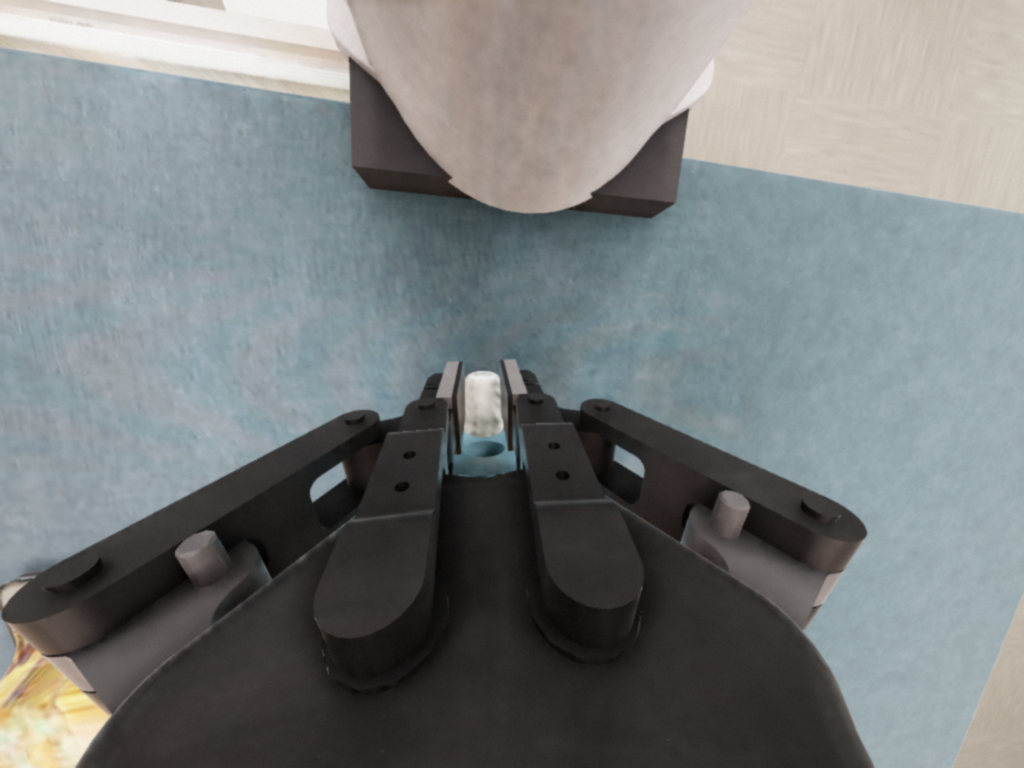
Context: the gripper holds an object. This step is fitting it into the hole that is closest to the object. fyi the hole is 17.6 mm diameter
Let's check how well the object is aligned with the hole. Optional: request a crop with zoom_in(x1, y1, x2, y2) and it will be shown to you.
zoom_in(400, 360, 550, 510)
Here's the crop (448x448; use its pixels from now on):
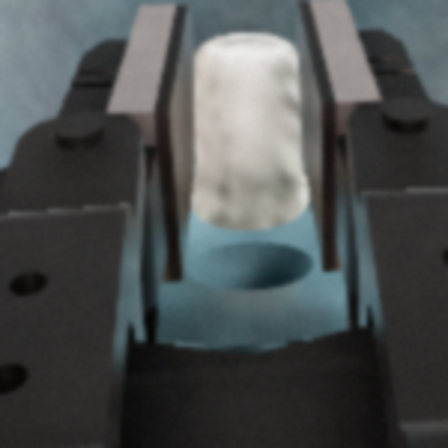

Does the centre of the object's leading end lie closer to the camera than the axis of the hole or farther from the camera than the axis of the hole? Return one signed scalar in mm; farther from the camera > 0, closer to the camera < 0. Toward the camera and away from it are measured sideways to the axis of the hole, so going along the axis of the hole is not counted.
0.2

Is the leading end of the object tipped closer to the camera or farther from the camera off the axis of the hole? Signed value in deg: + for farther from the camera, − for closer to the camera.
9

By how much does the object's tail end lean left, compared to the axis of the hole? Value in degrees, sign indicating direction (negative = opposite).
0

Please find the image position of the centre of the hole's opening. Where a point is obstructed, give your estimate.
(251, 264)

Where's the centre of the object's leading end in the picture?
(250, 202)

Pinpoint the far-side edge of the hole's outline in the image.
(250, 242)

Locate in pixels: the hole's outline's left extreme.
(188, 267)

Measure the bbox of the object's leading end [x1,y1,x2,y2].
[191, 177, 308, 231]

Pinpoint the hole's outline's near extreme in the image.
(251, 290)

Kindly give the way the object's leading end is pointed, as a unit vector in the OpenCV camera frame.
[-0.01, 0.94, 0.33]

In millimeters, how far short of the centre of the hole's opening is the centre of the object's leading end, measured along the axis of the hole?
9.0 mm

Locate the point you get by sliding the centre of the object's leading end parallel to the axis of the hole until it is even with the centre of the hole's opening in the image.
(251, 264)

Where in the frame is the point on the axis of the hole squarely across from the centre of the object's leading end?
(250, 203)

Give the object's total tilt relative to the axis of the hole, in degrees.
9 deg
